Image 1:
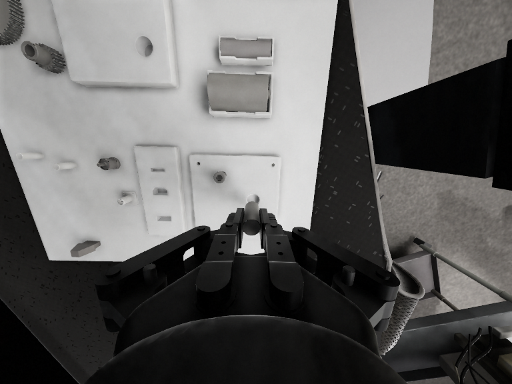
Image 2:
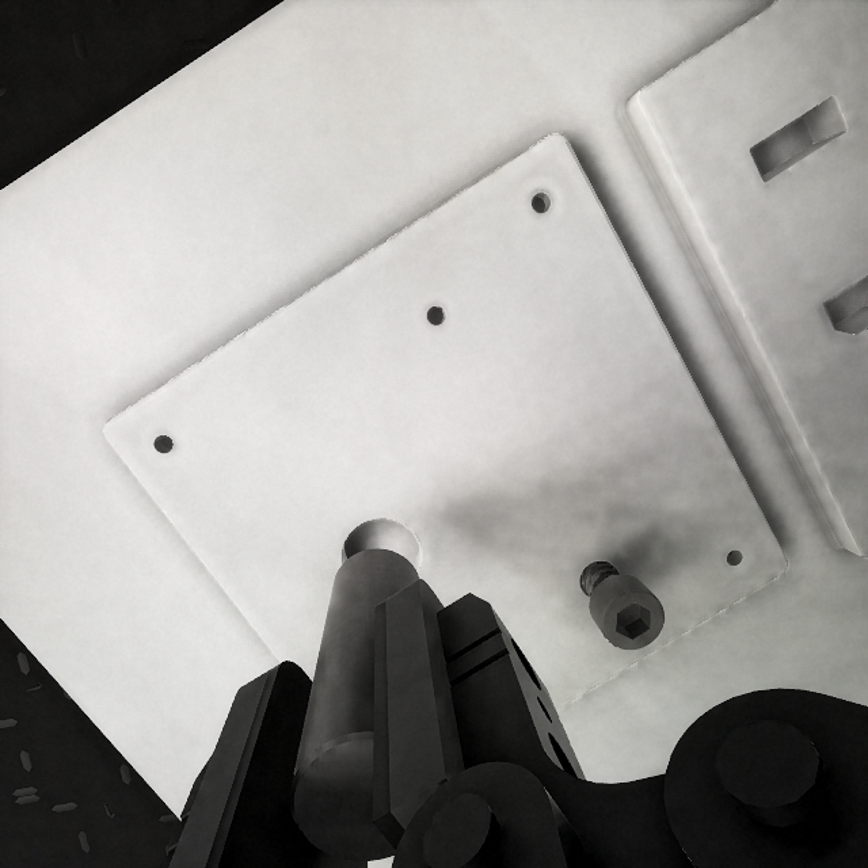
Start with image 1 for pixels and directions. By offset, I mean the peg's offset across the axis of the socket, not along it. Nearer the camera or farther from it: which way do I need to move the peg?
Nearer the camera.
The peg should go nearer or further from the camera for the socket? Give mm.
Nearer, 2 mm.
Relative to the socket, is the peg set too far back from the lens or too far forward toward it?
Too far back from the lens, 2 mm.
